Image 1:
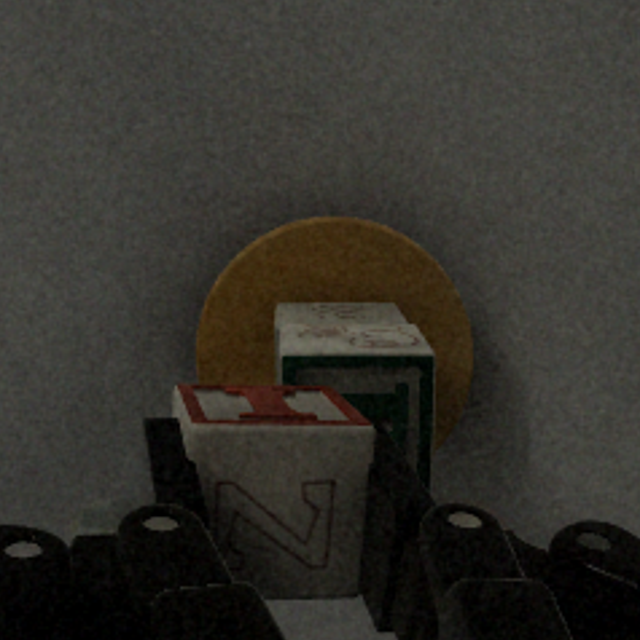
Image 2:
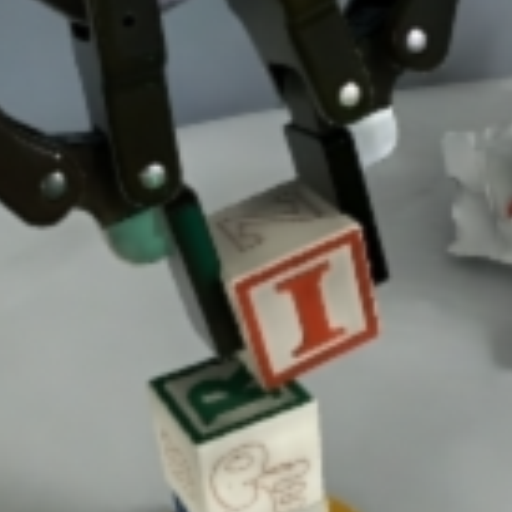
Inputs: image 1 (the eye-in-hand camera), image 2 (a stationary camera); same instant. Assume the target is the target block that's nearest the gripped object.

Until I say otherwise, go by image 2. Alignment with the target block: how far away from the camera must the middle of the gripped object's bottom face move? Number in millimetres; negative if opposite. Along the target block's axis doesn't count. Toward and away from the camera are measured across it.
-12.8
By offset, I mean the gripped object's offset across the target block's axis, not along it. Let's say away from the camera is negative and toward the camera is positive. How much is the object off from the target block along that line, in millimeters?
-12.8 mm
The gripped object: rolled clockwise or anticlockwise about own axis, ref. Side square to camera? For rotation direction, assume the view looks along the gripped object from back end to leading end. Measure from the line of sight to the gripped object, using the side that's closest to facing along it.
anticlockwise
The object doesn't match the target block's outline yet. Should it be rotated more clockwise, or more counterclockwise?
It should be rotated more counterclockwise.
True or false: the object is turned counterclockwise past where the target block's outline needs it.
False
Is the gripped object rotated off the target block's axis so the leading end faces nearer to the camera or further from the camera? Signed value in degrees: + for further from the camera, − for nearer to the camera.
5.9
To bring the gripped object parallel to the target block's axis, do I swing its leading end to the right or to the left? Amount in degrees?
9.6° left
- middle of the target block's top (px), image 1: [357, 428]
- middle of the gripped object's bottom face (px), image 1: [250, 461]
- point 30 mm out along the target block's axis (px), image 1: [370, 481]
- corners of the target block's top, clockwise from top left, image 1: [278, 352], [437, 351], [432, 502], [280, 502]
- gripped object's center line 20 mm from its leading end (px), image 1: [268, 496]
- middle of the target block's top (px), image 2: [228, 389]
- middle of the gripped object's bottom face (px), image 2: [296, 331]
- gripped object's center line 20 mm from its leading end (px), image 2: [277, 262]
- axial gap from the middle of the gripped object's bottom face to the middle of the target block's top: 5.4 mm
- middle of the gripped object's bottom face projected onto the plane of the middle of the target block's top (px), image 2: [297, 351]
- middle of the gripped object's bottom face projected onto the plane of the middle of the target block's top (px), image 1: [251, 453]
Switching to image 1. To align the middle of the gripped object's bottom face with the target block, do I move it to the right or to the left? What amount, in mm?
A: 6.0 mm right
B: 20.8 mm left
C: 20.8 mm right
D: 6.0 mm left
C
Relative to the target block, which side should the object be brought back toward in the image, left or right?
Right
